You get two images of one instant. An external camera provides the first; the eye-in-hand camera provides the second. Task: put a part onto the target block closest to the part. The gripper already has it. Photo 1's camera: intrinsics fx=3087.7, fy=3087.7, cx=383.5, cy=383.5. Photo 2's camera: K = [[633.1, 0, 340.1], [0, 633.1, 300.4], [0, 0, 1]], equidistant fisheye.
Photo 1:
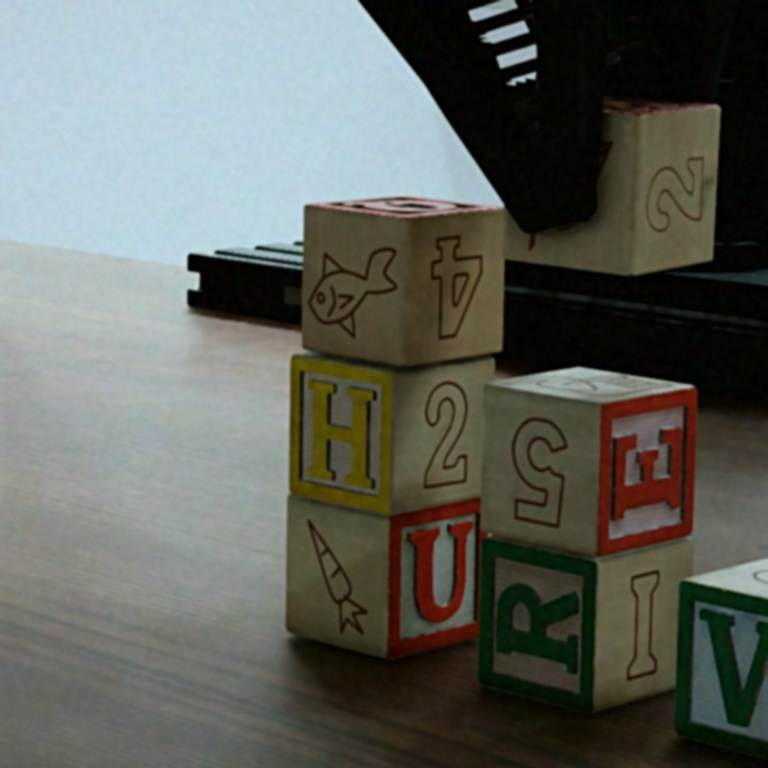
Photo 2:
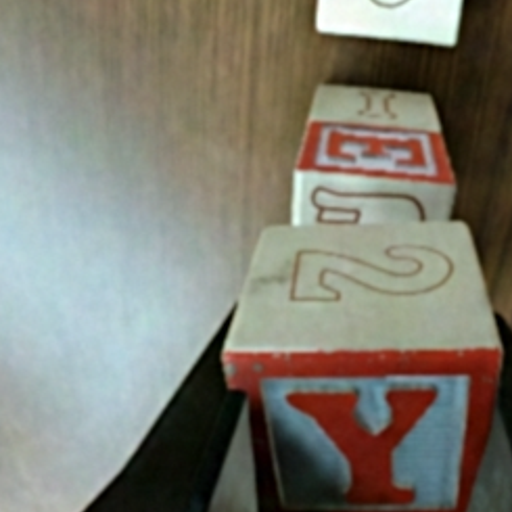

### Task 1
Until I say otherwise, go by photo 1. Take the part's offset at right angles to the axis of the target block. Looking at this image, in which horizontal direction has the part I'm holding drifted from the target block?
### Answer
To the right.

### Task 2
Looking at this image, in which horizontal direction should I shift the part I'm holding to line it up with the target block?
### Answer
To the left.

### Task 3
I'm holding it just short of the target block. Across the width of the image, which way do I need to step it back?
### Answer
To the left.

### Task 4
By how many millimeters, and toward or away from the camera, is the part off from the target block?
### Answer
1.8 mm toward the camera.

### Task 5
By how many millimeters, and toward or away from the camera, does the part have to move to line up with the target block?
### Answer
1.8 mm away from the camera.
